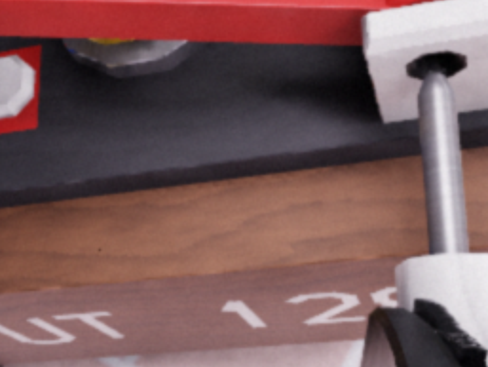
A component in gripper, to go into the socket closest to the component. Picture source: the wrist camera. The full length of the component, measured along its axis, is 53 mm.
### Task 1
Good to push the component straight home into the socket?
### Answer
No. Swing the component's rear end 6 degrees toward the viewer, pivoting on its leading end. Then slide it straight in.
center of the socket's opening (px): x=436, y=65
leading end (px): x=434, y=75
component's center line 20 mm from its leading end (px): x=446, y=216
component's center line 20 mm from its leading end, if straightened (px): x=450, y=212
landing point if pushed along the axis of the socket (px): x=433, y=66
